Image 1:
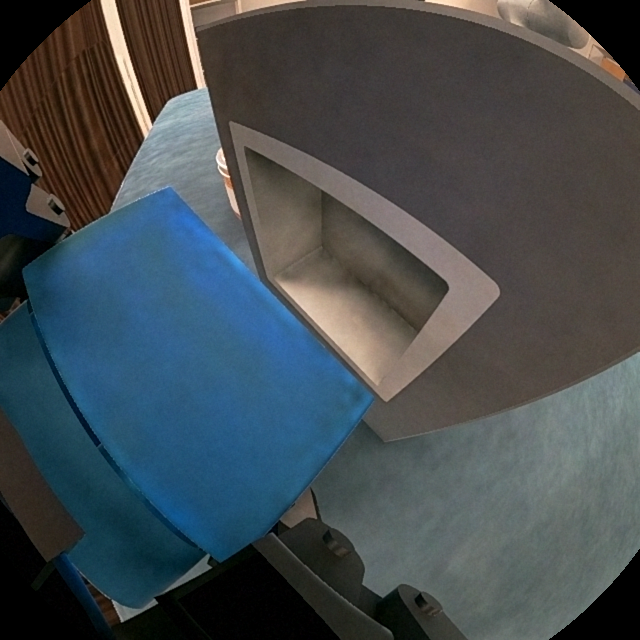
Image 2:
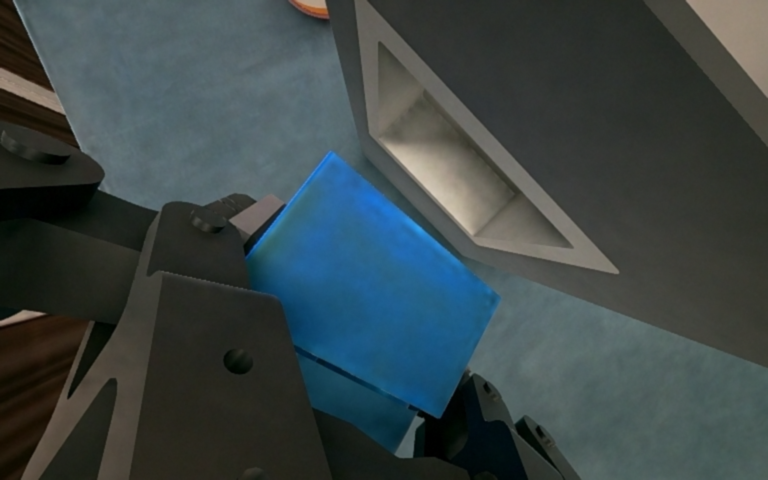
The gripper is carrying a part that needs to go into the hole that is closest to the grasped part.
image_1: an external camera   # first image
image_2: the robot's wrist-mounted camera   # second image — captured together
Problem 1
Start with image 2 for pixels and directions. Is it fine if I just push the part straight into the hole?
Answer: No. Swing the part's rear end 11° up in the image and 15° away from the camera, pivoting on its leading end. Twist it 16° counterclockwise, as seen from its rear end. Then slide it straight in.
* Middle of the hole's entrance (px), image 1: [319, 279]
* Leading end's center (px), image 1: [234, 339]
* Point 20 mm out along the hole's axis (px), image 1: [266, 317]
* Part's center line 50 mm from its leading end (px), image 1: [97, 457]
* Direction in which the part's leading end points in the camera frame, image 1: [0.60, -0.55, 0.58]
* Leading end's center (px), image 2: [382, 235]
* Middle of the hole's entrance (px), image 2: [443, 175]
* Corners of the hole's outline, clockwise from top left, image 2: [377, 38], [576, 249], [472, 236], [378, 139]
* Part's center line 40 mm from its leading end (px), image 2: [316, 333]
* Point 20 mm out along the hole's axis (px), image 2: [404, 214]
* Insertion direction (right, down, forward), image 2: [0.71, -0.70, -0.03]
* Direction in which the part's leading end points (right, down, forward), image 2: [0.54, -0.81, 0.22]
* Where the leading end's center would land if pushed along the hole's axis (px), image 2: [443, 174]
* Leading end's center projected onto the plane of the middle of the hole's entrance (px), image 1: [319, 277]
